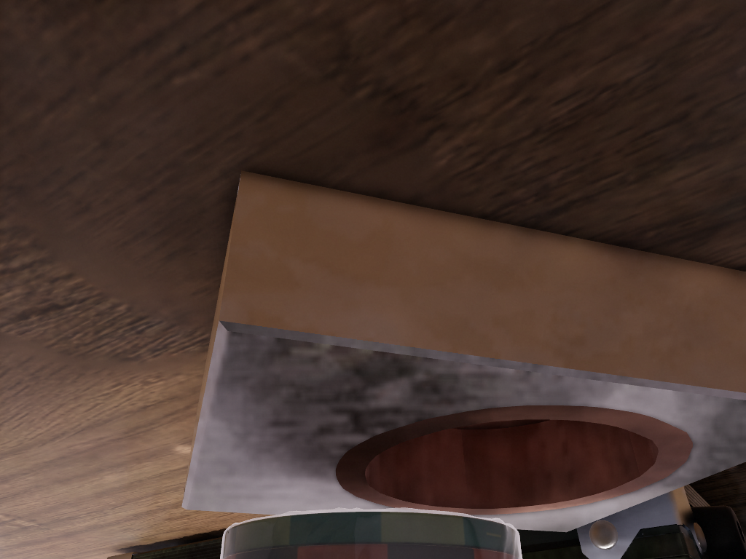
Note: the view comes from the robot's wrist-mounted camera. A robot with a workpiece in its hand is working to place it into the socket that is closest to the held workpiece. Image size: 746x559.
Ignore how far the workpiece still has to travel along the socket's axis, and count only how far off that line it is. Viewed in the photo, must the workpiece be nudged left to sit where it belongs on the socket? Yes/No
No

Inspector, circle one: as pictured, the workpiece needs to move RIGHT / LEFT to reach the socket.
Right

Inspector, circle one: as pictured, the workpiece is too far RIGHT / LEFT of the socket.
Left

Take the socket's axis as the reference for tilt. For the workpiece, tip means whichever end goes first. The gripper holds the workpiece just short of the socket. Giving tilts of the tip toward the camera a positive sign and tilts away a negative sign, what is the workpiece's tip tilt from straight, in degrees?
+3.9°

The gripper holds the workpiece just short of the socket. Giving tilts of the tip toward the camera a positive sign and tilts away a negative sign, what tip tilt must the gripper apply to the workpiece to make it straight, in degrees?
-3.9°

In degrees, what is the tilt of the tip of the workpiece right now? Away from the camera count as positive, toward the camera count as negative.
-3.9°

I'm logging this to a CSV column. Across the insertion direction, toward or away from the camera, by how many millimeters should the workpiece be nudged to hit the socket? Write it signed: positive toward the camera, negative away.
-5.0

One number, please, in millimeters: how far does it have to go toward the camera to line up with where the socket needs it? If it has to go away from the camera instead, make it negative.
-5.0 mm
